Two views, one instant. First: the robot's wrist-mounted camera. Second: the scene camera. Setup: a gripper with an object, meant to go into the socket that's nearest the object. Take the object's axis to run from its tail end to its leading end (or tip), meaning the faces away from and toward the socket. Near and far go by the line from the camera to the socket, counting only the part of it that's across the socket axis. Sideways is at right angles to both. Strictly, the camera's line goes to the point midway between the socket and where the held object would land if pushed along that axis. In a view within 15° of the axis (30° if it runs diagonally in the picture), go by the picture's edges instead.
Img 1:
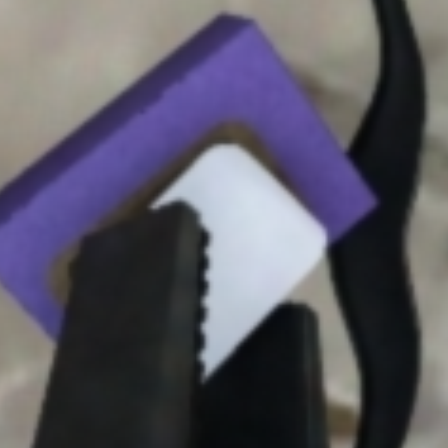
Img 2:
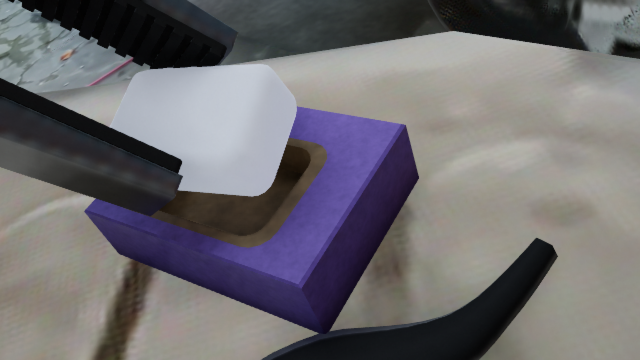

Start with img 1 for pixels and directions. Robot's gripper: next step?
Swing the object's tail end 8.4° left and 13.3° toward the top of the picture, pivoting on its leading end. Turn it 8.6° clockwise, as seen from its tail end. Shift the object 2 mm right and 3 mm toward the bottom of the picture. Then slide it straight in.
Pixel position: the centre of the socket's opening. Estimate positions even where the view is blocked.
(185, 250)
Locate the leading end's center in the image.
(182, 247)
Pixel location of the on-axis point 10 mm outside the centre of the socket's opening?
(202, 269)
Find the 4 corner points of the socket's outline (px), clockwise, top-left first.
(55, 271), (230, 127), (305, 231), (142, 370)
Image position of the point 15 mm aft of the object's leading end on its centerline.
(220, 296)
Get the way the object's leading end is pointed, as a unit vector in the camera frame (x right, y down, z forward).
[-0.42, -0.38, 0.83]
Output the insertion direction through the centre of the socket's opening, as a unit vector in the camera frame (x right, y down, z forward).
[-0.29, -0.17, 0.94]
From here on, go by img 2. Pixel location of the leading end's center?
(217, 146)
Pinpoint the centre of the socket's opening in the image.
(218, 175)
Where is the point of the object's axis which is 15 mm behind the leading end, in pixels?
(178, 110)
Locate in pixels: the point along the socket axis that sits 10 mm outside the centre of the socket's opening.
(201, 145)
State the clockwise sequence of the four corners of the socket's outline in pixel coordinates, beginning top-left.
(189, 124), (319, 151), (254, 241), (123, 198)
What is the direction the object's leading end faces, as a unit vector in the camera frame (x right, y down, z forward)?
[0.42, 0.46, 0.78]
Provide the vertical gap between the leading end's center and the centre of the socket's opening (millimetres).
6 mm
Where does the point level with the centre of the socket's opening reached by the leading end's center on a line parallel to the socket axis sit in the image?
(226, 164)
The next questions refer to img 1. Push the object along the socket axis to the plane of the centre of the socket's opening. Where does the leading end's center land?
(173, 236)
